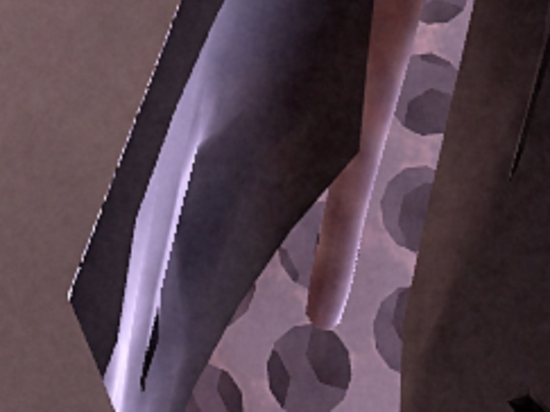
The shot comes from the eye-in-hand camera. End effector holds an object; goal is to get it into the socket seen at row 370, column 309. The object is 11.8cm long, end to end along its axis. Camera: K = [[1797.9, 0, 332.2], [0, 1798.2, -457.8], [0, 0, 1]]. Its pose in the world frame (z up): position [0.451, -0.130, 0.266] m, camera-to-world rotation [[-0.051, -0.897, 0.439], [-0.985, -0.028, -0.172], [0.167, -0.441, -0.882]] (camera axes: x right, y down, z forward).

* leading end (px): (324, 310)
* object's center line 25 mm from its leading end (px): (337, 246)
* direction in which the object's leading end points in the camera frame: [-0.04, 0.55, 0.83]
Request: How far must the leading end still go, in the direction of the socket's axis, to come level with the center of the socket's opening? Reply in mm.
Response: Can't tell exactly when looking along the axis: about 7 to 26 mm. A look from the side would settle it.
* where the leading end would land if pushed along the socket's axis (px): (304, 318)
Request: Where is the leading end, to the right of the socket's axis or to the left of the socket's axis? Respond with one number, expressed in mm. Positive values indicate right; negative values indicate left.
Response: -0.5
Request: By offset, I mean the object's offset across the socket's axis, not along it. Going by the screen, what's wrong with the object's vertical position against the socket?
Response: It's high
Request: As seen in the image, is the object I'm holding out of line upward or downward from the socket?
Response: upward
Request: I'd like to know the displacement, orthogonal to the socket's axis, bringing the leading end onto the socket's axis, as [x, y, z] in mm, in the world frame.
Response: [-4.5, -0.3, 0.0]
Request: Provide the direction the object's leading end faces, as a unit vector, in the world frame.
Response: [-0.13, -0.12, -0.98]
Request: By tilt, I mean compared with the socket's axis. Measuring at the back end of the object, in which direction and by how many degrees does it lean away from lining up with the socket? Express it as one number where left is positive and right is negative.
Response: +7°
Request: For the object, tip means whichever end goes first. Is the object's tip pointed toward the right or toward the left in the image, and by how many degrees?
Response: Toward the right, 7°
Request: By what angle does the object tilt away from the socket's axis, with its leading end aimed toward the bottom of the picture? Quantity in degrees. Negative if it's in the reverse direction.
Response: 7
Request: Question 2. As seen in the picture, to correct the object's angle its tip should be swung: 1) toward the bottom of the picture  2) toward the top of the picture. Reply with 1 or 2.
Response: 2
